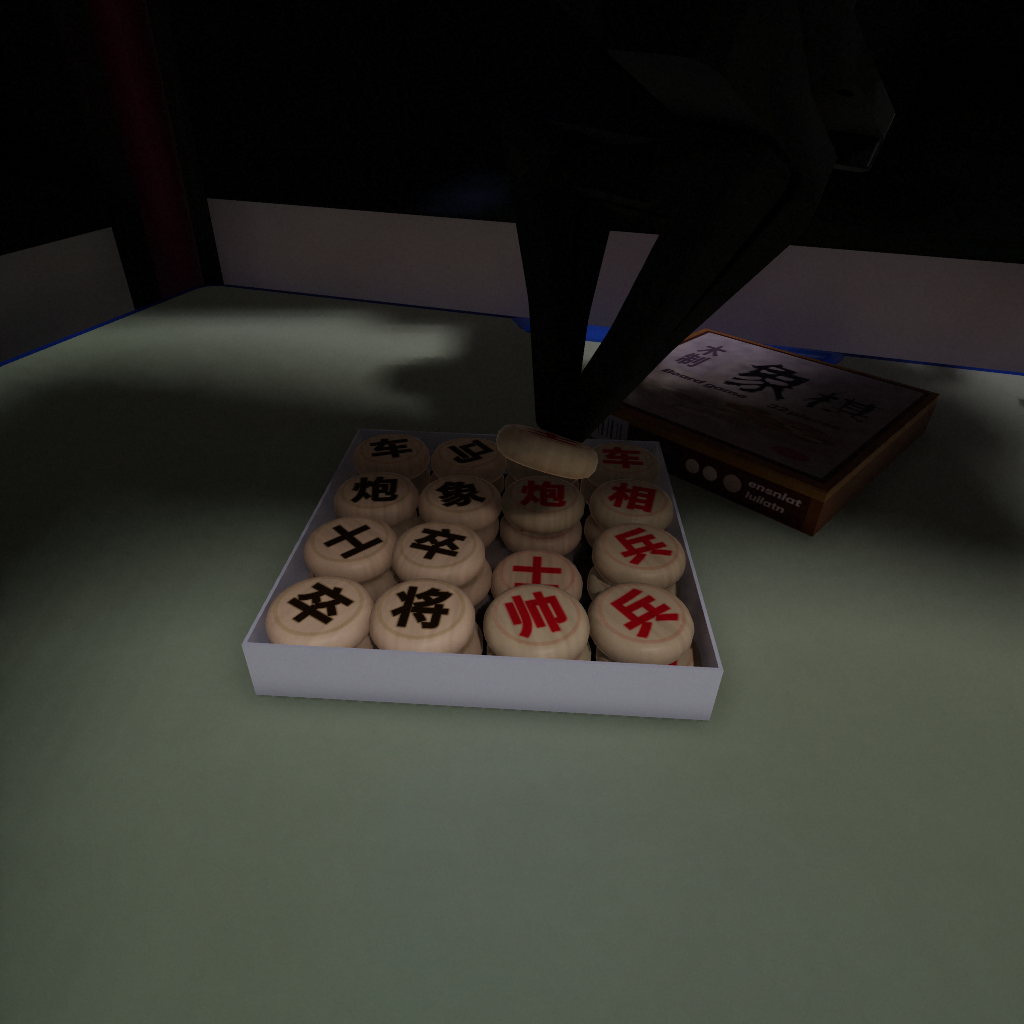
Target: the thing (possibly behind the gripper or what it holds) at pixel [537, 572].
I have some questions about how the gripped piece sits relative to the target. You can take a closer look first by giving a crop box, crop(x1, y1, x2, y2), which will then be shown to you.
crop(390, 370, 670, 650)
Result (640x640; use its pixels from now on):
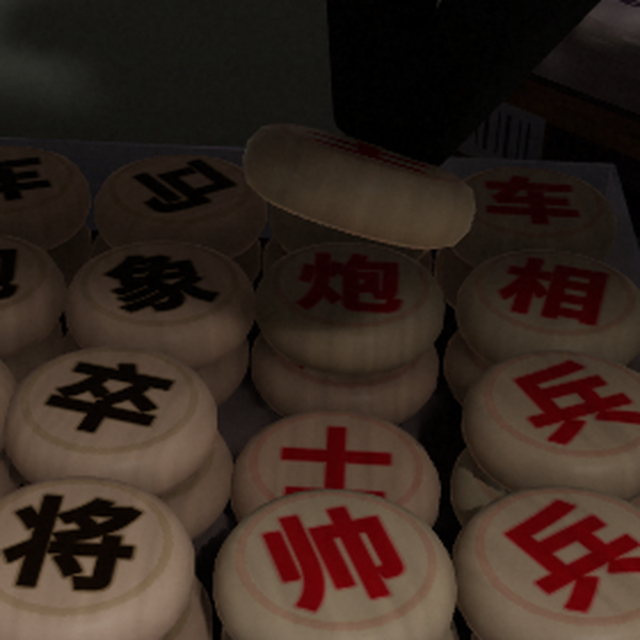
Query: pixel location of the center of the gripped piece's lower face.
(348, 219)
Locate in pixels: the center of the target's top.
(336, 463)
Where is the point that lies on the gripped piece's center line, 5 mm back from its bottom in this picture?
(361, 177)
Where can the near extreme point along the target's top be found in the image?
(333, 530)
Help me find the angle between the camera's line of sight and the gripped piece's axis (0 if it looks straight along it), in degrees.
83°
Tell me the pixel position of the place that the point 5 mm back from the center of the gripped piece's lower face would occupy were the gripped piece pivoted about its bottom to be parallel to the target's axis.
(350, 180)
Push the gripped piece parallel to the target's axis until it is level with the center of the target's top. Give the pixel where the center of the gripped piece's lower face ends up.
(335, 462)
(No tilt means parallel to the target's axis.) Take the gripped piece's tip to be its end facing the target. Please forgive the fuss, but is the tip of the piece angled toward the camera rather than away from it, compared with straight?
Yes
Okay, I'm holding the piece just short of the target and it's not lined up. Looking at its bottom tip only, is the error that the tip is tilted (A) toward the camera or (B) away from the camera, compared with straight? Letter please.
A
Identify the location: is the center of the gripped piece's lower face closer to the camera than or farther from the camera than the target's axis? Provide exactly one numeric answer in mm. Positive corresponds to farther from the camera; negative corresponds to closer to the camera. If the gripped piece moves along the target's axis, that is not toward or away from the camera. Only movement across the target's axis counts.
0.2
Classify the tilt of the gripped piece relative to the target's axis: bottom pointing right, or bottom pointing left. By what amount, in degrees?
left, 14°
